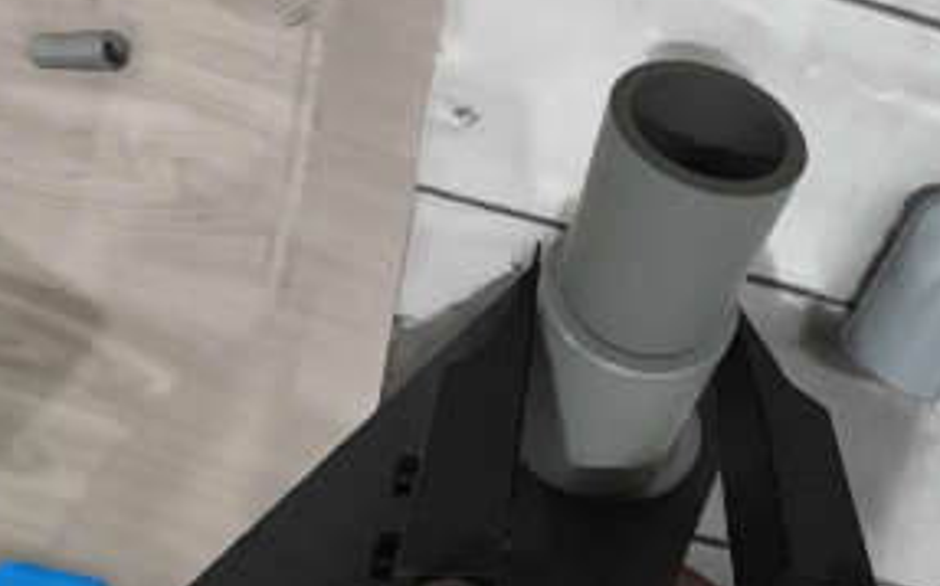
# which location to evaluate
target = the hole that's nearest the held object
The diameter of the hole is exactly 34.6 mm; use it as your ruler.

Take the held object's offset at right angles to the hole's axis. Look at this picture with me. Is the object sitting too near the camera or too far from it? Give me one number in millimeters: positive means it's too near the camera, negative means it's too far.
+5.6 mm
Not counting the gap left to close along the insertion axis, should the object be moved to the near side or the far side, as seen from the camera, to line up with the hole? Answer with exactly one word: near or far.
far
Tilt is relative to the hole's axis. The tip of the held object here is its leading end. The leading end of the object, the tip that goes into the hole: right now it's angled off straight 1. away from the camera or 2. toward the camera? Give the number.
1
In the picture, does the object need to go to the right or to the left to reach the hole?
It needs to go to the right.
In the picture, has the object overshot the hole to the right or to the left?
It has overshot to the left.
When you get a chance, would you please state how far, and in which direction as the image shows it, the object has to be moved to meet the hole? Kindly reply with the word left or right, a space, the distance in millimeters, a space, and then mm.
right 3.1 mm
